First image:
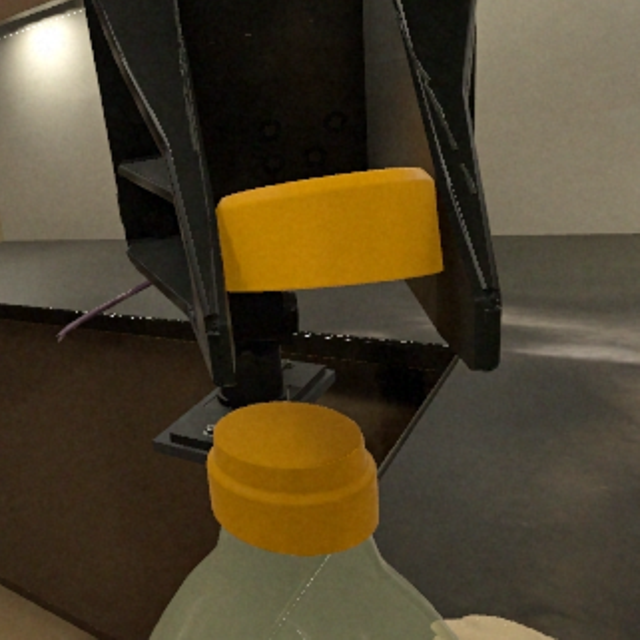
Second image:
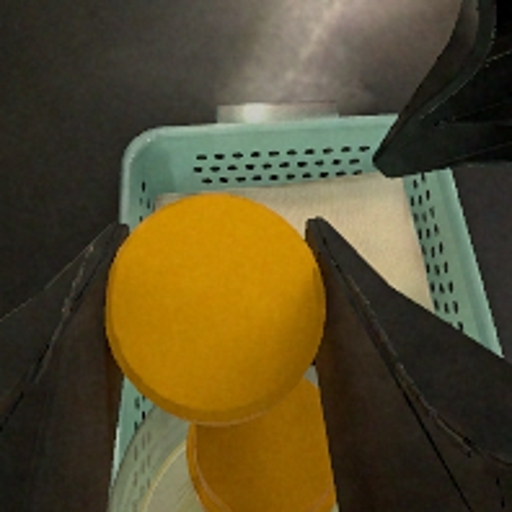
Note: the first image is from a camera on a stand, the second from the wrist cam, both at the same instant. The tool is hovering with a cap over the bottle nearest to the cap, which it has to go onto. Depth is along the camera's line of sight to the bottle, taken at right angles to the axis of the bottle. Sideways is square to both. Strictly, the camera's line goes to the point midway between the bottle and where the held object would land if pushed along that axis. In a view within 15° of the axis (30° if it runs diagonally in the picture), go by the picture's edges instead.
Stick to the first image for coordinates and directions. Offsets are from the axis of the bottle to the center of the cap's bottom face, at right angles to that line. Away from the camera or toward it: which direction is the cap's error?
Toward the camera.

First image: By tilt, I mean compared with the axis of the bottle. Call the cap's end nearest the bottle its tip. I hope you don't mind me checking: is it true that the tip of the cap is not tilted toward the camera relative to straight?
No

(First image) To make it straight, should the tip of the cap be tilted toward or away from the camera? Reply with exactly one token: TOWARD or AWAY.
AWAY

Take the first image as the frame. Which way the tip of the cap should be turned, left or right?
It should be turned to the left.

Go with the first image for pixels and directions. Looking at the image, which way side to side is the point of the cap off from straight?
Right

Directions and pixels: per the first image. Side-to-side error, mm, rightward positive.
8.9 mm

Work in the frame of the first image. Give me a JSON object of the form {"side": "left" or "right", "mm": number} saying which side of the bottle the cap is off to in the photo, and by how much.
{"side": "right", "mm": 8.9}

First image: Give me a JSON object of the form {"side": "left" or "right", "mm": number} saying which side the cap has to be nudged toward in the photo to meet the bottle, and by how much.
{"side": "left", "mm": 8.9}
